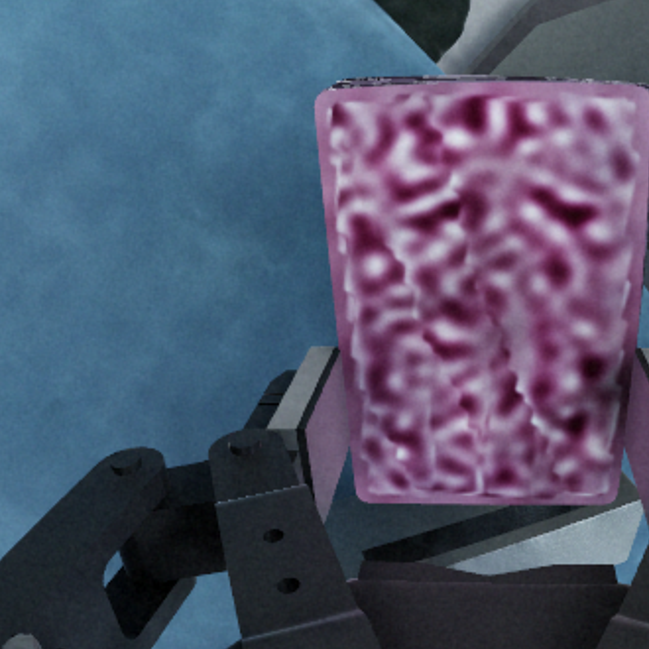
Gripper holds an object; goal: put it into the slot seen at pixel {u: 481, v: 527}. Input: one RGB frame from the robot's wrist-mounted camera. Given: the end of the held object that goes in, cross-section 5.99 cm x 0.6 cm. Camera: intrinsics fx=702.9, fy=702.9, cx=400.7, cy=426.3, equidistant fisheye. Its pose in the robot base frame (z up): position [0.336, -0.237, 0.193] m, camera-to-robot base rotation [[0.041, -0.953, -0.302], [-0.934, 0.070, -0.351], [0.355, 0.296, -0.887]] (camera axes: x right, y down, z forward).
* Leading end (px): (486, 497)
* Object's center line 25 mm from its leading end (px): (488, 403)
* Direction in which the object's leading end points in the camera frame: [0.05, 0.85, 0.53]
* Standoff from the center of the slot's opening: 16.0 mm
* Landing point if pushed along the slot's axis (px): (480, 543)
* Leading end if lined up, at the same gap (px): (487, 481)
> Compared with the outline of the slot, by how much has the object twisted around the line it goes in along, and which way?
Clockwise, 28°.
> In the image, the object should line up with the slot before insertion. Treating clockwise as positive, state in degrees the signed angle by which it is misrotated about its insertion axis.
+28°
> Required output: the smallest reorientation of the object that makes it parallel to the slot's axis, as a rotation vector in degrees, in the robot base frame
[1, -7, 0]
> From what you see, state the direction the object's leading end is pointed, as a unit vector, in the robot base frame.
[-0.96, -0.17, -0.20]
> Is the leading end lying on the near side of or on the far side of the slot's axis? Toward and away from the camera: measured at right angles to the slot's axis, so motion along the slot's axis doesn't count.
Near side
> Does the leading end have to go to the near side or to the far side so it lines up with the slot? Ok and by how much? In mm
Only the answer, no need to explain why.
Far side, 5.5 mm
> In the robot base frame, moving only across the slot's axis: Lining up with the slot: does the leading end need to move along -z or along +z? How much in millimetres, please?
-z, 4.5 mm
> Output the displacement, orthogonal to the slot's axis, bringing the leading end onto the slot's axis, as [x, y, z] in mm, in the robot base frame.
[2.0, -2.5, -4.5]
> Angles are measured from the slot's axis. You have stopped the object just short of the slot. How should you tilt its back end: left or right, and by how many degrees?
Right, 4°
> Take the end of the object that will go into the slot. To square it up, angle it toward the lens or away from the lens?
Away from the lens
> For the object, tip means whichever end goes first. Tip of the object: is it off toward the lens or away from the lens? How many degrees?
Toward the lens, 6°
